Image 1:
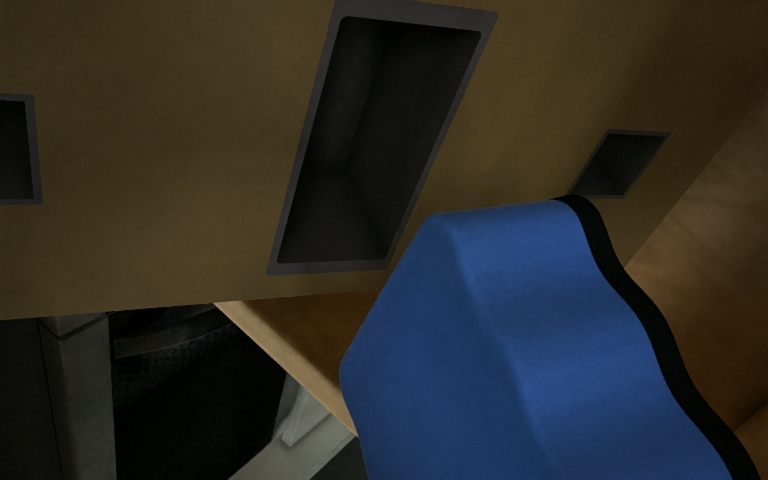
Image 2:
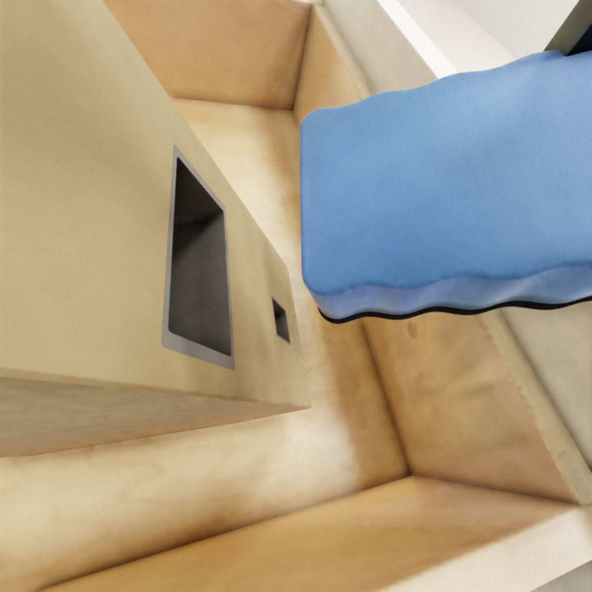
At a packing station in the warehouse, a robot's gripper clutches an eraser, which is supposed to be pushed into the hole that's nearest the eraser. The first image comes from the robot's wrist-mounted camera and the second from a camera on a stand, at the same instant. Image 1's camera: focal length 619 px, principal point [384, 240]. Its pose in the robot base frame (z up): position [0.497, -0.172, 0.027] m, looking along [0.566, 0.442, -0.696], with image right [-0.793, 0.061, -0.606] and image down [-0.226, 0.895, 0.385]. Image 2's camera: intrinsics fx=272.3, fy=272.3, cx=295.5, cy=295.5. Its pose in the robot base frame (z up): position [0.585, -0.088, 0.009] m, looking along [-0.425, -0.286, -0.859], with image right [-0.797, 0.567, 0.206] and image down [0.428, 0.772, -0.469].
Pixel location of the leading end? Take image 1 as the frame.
[435, 287]
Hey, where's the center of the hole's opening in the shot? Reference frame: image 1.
[368, 160]
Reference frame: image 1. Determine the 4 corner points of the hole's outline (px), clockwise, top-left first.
[342, 12], [483, 31], [385, 258], [275, 265]
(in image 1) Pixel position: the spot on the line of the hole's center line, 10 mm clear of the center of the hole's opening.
[386, 196]
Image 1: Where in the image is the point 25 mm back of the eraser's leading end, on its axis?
[502, 443]
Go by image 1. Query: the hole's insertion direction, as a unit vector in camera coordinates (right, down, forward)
[-0.34, -0.71, 0.62]
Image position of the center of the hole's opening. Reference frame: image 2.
[203, 254]
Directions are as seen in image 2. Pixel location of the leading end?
[307, 220]
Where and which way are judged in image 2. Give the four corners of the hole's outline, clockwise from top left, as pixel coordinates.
[177, 154], [223, 211], [231, 357], [167, 333]
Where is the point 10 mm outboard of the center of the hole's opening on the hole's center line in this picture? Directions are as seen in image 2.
[234, 243]
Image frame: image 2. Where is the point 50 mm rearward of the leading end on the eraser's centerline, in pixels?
[526, 185]
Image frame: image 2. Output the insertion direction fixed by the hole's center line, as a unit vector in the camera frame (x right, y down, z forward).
[-0.94, 0.27, 0.21]
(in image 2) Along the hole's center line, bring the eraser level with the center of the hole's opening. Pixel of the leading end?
[205, 255]
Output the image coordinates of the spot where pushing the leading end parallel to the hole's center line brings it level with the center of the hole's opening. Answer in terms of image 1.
[370, 161]
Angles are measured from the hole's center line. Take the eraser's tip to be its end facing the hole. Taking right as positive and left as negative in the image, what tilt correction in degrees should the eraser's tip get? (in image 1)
-4°
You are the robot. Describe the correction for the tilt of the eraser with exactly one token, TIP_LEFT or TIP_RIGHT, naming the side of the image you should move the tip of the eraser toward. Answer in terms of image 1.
TIP_LEFT
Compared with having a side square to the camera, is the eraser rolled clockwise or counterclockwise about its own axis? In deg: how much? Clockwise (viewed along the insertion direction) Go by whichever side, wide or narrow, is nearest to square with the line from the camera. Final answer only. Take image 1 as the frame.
Clockwise, 32°
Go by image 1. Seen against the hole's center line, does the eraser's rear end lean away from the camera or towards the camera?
Away
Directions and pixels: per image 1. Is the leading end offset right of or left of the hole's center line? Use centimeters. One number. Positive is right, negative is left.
0.04
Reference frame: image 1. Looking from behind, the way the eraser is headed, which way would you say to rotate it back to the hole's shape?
Clockwise.
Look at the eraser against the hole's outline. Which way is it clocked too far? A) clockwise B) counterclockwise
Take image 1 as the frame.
B
